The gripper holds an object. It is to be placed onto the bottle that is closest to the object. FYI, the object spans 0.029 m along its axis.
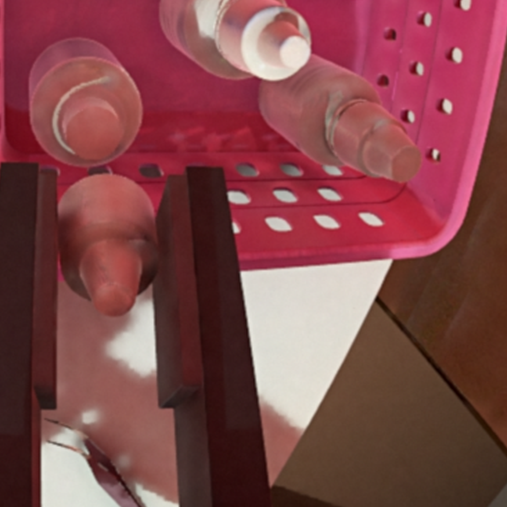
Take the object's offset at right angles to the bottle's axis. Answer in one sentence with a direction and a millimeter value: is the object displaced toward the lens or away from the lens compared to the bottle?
It is displaced 8 mm away from the lens.
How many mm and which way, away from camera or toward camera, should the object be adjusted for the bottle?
8 mm toward the camera.
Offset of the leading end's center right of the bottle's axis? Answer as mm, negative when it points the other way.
-3
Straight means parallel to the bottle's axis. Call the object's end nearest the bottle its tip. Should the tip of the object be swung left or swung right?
It should be swung left.
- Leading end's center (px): (104, 218)
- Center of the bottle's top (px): (93, 133)
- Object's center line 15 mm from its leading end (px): (109, 256)
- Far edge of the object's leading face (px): (118, 258)
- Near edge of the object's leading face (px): (90, 174)
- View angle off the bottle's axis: 19.8 degrees
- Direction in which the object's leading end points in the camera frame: [-0.10, -0.41, 0.91]
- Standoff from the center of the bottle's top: 28 mm
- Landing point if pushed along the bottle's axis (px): (89, 166)
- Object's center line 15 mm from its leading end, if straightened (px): (115, 255)
